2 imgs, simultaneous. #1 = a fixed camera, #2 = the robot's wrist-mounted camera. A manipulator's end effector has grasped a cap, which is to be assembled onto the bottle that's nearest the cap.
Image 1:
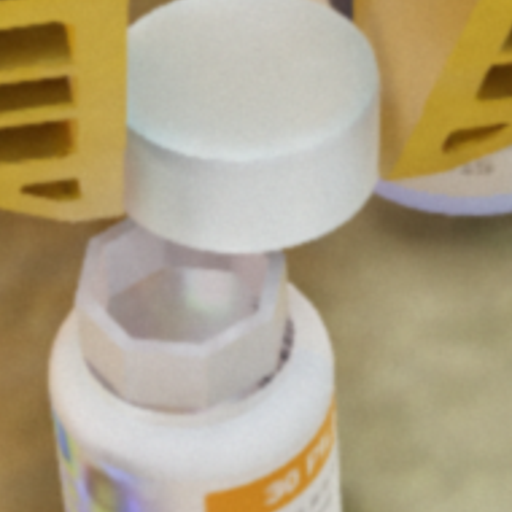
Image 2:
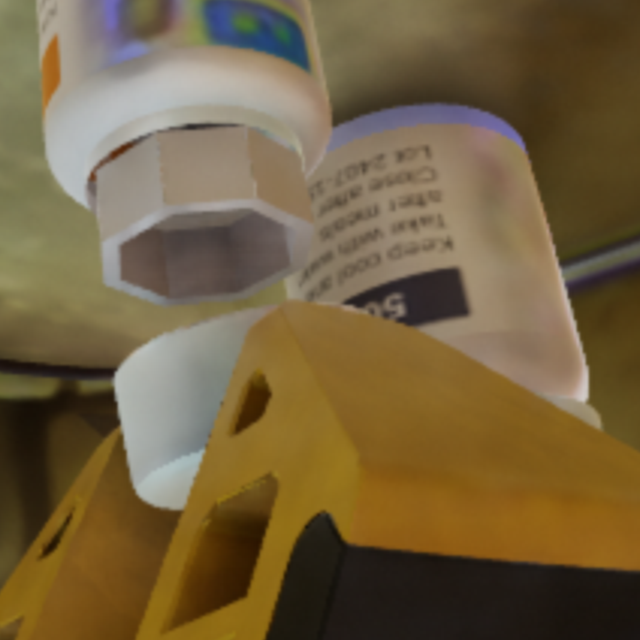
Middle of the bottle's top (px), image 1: (182, 278)
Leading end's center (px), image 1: (242, 167)
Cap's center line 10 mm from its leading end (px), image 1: (240, 78)
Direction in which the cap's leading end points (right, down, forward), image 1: [0.05, 0.73, 0.68]
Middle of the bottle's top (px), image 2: (205, 256)
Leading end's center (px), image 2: (246, 354)
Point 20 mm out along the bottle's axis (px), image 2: (235, 478)
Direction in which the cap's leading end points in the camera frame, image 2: [-0.21, -0.82, 0.53]
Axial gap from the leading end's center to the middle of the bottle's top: 5 mm
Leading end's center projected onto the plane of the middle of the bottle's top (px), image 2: (239, 303)
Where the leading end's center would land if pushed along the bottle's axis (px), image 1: (245, 206)
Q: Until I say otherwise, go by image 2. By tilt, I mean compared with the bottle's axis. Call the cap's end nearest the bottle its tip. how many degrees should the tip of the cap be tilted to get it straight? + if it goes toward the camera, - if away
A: -6.1°
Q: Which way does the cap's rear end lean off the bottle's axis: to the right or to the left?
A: Right
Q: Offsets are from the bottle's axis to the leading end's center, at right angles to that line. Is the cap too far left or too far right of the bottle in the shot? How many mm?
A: Right, 2 mm
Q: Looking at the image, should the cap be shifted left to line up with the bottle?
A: Yes
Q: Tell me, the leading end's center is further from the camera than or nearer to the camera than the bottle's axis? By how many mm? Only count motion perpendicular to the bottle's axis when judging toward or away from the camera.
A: 10 mm further
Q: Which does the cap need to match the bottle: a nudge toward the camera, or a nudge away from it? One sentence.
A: It needs a nudge toward the camera.
